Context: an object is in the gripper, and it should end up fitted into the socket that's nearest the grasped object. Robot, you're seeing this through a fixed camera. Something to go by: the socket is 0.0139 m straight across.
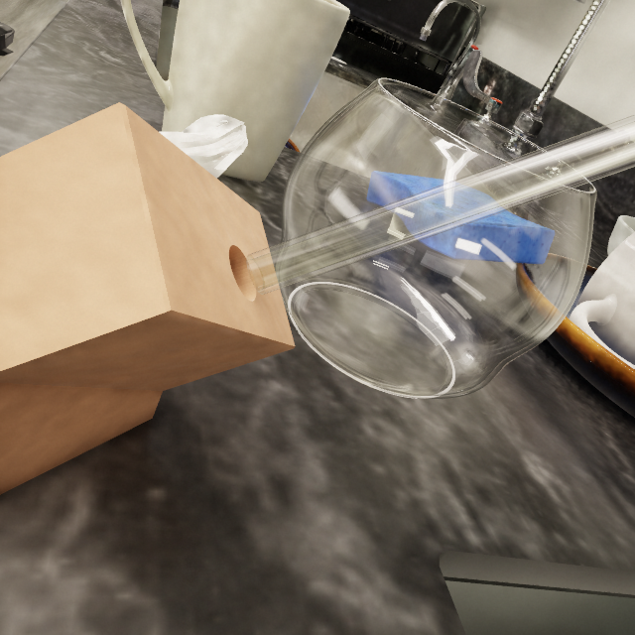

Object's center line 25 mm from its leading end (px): (352, 240)
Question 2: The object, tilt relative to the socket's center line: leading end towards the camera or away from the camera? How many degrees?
0°
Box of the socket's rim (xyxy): [229, 245, 256, 301]
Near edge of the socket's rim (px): (233, 276)
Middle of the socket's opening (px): (243, 273)
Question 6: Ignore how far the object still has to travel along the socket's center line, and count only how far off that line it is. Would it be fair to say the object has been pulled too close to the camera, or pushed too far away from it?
pushed
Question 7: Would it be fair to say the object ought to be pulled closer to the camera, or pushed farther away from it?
pulled
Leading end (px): (255, 274)
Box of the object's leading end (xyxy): [245, 254, 264, 294]
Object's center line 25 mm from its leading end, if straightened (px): (352, 239)
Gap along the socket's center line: 1.6 mm
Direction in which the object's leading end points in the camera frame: [-0.92, 0.30, 0.23]
